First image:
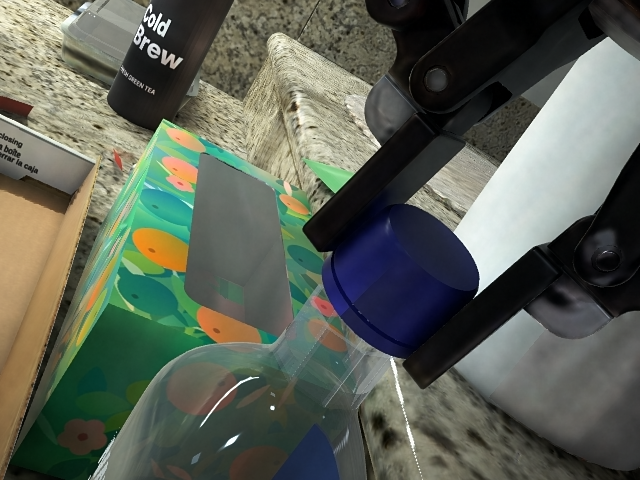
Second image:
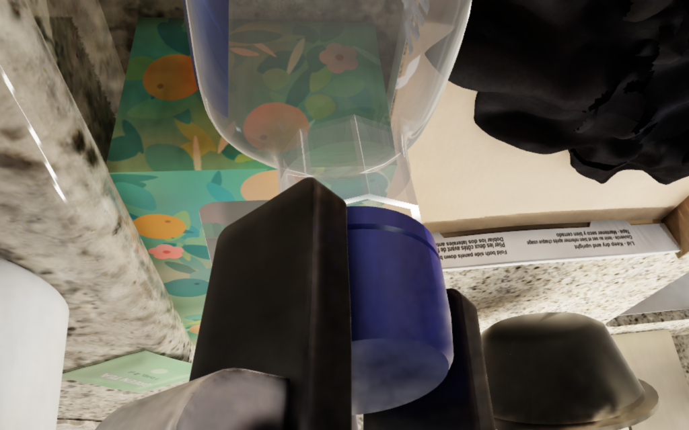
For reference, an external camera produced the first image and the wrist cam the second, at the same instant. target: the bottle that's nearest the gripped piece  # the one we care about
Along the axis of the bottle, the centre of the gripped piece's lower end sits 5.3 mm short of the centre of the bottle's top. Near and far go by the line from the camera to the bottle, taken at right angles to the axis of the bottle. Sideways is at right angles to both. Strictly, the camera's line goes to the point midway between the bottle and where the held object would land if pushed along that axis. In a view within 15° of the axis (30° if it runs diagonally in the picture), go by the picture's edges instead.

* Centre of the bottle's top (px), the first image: [356, 320]
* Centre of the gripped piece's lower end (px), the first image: [375, 304]
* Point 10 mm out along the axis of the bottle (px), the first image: [379, 288]
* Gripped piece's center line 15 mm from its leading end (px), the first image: [415, 264]
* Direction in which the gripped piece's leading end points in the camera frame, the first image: [-0.56, 0.65, 0.51]
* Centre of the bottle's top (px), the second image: [354, 234]
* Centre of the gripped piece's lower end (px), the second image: [346, 264]
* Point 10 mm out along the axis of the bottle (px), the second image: [363, 285]
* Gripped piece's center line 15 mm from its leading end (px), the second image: [358, 341]
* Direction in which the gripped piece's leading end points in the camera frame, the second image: [-0.12, -0.73, 0.68]
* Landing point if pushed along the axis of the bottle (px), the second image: [342, 237]
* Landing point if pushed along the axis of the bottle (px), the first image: [363, 321]
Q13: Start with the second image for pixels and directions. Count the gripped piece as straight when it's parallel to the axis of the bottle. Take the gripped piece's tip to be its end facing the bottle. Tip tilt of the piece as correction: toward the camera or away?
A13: As correction, the tip should be tilted 12° toward the camera.
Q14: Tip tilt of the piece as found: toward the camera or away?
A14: As found, the tip is tilted 12° away from the camera.
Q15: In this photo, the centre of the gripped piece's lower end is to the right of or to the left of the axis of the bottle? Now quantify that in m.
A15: 0.002 m left
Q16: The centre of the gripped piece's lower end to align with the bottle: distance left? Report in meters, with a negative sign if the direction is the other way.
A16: -0.002
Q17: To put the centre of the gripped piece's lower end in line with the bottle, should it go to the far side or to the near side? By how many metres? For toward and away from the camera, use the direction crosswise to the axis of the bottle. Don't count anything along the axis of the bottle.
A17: 0.000 m
